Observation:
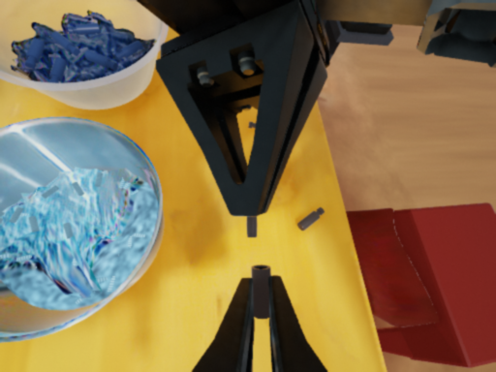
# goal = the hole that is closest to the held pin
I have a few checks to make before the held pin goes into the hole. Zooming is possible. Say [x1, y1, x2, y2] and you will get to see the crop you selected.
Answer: [200, 200, 300, 300]
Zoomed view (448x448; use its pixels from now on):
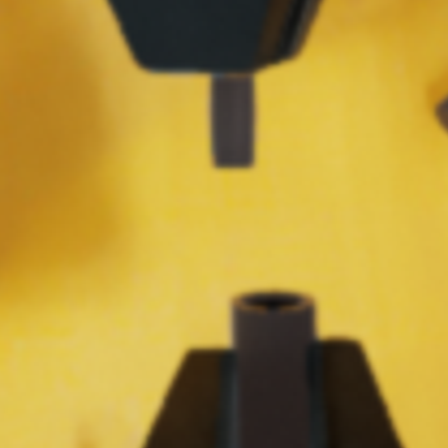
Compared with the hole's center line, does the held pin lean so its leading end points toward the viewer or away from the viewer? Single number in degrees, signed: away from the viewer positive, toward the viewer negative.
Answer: 0
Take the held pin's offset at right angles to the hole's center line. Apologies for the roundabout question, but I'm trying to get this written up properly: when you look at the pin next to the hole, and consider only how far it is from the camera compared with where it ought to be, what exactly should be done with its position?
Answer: Move it closer to the camera
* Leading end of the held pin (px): (233, 166)
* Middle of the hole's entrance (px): (272, 300)
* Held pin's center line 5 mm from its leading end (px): (232, 118)
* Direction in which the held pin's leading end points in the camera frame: [0.02, 0.99, -0.11]
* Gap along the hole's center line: 12.3 mm
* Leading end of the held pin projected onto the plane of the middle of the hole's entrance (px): (235, 283)
